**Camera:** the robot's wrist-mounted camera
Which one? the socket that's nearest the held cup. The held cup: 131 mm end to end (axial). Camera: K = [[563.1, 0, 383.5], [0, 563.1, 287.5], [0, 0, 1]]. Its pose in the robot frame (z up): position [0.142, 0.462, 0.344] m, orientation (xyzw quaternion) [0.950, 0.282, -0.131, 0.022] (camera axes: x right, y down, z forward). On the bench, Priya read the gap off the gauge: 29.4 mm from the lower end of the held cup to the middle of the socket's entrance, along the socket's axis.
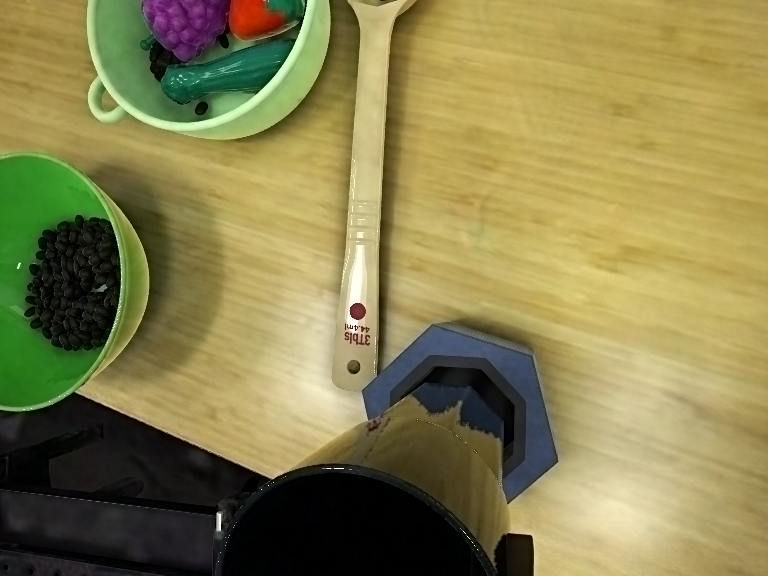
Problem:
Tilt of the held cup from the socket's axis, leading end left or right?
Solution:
right
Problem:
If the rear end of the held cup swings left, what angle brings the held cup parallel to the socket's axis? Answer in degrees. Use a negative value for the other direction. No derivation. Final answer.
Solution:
-2
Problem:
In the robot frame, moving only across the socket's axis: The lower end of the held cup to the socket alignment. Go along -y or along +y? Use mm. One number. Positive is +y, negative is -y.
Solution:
0
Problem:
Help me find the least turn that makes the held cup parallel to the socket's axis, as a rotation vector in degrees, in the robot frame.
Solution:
[-6, -2, 0]
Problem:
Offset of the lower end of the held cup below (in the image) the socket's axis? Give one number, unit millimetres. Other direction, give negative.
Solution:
0
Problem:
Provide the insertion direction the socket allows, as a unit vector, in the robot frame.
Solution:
[0.00, 0.00, -1.00]
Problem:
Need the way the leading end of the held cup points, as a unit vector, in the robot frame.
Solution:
[-0.04, 0.11, -0.99]
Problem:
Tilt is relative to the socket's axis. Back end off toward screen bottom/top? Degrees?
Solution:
Toward screen bottom, 7°
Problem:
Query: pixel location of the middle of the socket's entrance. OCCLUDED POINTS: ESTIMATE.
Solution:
(455, 424)
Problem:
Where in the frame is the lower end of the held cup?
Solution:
(447, 437)
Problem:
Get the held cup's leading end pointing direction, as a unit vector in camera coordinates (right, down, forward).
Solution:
[0.29, -0.08, 0.95]
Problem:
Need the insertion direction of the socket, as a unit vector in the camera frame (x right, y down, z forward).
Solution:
[0.26, 0.03, 0.96]
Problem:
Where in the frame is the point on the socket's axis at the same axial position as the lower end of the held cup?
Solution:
(446, 437)
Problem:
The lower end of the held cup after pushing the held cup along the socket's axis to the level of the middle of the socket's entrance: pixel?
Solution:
(456, 424)
